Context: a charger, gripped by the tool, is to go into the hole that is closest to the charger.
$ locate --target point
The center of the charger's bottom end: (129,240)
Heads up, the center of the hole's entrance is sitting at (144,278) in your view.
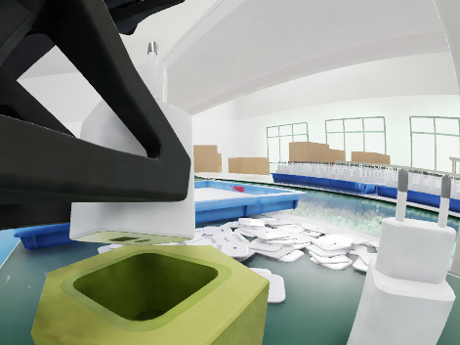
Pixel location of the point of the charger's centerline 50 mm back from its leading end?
(135,107)
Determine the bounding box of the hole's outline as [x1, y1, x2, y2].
[65, 250, 226, 328]
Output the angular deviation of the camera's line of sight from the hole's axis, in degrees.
65°
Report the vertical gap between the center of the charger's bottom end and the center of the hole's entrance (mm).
12 mm
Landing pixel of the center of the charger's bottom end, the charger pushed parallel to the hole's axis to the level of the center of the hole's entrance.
(133,274)
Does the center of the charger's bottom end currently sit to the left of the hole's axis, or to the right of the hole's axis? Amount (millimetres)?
Left, 3 mm
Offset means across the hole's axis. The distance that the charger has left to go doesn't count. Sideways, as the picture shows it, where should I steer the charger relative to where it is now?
Further right
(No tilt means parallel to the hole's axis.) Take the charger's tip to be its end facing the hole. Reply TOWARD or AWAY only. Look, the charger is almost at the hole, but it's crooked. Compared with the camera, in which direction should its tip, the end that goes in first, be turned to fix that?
AWAY
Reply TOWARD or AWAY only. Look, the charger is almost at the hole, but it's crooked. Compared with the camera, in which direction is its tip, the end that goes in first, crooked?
TOWARD
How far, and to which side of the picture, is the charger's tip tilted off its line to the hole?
7° to the left
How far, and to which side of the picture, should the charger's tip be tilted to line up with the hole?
7° to the right
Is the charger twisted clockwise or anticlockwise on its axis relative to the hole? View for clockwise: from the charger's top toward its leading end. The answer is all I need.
Clockwise
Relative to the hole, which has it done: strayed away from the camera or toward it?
away
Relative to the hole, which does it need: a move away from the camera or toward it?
toward
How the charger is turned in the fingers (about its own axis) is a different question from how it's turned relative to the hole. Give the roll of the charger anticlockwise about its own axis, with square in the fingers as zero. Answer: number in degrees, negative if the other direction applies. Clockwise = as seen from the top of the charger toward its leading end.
-6
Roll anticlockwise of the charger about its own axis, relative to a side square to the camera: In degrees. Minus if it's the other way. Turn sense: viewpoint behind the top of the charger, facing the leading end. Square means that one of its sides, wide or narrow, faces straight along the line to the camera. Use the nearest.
+29
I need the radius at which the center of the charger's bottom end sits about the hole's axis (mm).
5 mm
